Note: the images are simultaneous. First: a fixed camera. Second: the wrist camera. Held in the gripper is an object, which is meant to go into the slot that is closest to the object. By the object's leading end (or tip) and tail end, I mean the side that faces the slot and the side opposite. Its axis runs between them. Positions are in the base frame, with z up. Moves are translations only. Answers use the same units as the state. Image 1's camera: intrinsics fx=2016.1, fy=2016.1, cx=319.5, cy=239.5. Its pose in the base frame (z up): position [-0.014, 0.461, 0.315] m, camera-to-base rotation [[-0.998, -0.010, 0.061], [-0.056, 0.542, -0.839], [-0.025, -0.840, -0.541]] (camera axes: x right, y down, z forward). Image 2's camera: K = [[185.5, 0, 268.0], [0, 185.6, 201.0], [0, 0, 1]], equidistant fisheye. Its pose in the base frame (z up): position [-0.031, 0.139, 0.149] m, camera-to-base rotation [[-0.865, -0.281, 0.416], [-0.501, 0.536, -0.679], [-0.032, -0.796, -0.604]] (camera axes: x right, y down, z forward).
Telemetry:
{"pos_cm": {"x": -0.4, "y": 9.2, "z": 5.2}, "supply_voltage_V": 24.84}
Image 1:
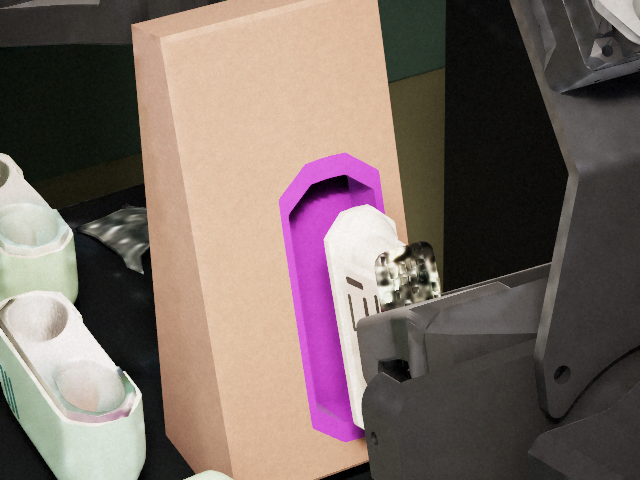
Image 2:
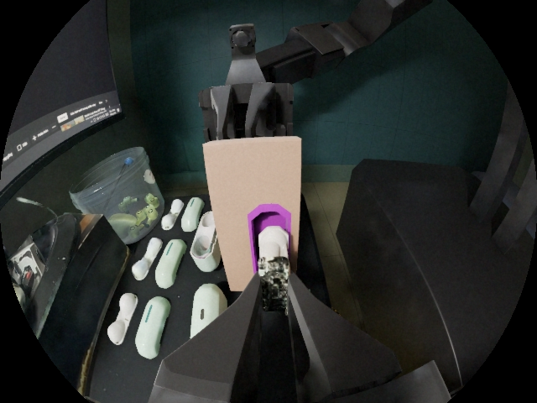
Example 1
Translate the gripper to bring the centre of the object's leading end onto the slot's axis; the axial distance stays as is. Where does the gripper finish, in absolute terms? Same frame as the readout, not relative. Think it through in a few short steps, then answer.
Now at {"x": -0.4, "y": 9.2, "z": 5.2}
Move by {"x": 0.2, "y": 0.0, "z": 0.3}
x: -0.4 + 0.2 = -0.2
y: 9.2 + 0.0 = 9.2
z: 5.2 + 0.3 = 5.5
Answer: {"x": -0.2, "y": 9.2, "z": 5.5}
